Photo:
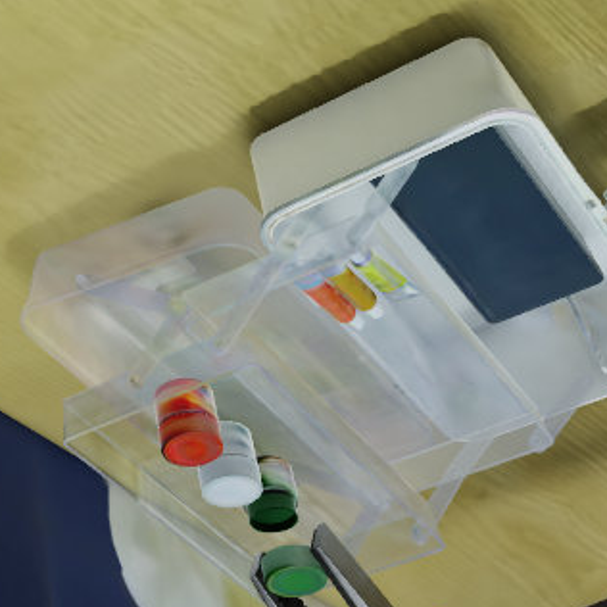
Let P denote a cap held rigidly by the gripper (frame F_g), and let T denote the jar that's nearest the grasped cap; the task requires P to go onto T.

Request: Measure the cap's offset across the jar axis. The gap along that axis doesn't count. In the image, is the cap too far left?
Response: No
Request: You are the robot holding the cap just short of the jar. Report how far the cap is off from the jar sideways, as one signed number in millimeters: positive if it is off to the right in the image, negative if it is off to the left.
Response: +4.8 mm
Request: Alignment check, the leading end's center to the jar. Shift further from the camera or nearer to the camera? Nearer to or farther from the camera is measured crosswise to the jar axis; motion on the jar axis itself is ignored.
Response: Further
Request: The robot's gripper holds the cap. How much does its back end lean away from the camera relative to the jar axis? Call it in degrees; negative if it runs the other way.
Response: -0.9
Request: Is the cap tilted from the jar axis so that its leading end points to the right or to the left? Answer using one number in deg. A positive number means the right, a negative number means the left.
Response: +0.2
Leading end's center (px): [291, 560]
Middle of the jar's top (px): [273, 520]
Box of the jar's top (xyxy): [249, 507, 298, 532]
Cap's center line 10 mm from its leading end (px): [295, 579]
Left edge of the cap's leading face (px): [260, 564]
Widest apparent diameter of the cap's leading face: 63 px
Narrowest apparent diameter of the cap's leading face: 32 px
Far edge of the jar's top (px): [276, 532]
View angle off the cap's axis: 63.4 degrees
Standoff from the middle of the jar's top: 29.4 mm
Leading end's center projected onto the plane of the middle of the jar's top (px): [279, 507]
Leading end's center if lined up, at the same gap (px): [285, 573]
